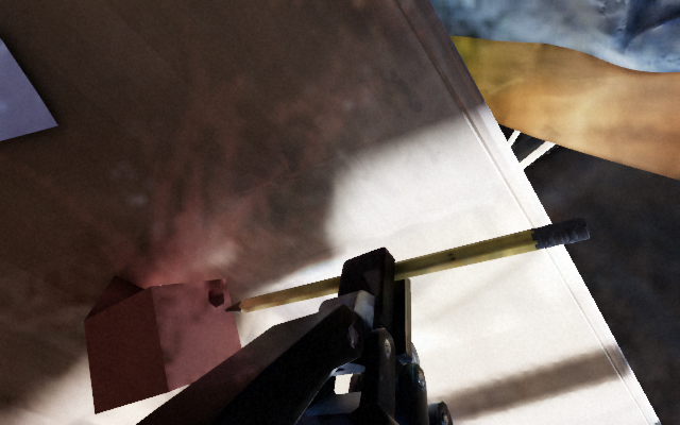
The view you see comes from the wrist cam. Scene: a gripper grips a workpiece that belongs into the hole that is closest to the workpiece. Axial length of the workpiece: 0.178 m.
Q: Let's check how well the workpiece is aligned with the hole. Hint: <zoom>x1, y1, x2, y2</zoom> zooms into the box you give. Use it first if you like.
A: <zoom>160, 240, 270, 350</zoom>
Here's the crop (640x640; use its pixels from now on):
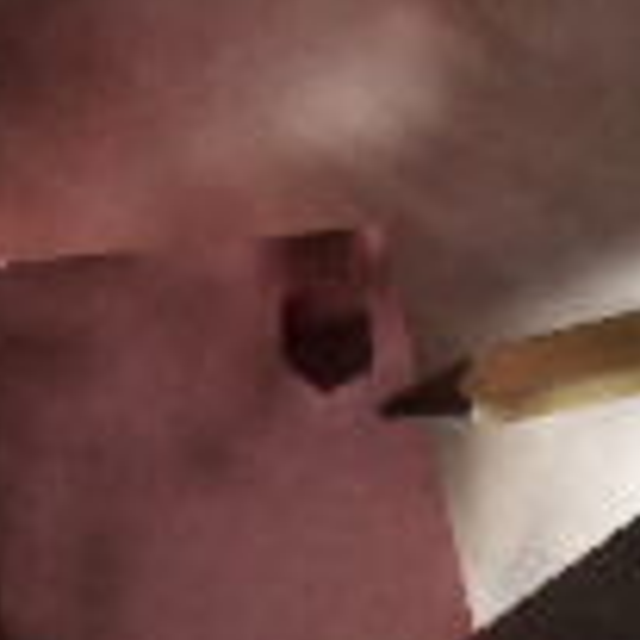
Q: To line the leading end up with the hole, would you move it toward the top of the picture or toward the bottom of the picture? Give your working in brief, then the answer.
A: Leading end at [385, 411], hole at [327, 335]
Gap along the axis ≈ 1.6 mm
Pushed straight in, it lands at [374, 415]
Its miss has a component of 91.9 px toward the bottom of the picture
Scale that way ≈ 10.16 px/mm
Offset = 91.9 / 10.16 = 9.0 mm
Answer: up
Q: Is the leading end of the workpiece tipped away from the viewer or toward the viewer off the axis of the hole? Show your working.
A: If it were straight, the workpiece would be seen about 44° from end-on
It's seen about 38° from end-on
Its tail end leans 44 - 38 = 6° toward the viewer, so its leading end points away from the viewer
Answer: away
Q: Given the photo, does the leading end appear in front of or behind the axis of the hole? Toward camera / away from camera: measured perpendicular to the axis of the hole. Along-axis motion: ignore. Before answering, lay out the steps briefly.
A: Leading end at [385, 411], hole at [327, 335]
Gap along the axis ≈ 1.6 mm
Pushed straight in, it lands at [374, 415]
Its miss has a component of 15.8 px away from the viewer
Scale that way ≈ 7.99 px/mm
Offset = 15.8 / 7.99 = 2.0 mm
Answer: behind
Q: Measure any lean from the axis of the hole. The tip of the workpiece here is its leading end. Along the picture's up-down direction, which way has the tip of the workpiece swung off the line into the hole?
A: Upward
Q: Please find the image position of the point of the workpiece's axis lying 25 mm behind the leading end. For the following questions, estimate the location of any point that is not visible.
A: [557, 371]
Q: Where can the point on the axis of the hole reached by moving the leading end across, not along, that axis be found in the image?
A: [338, 330]
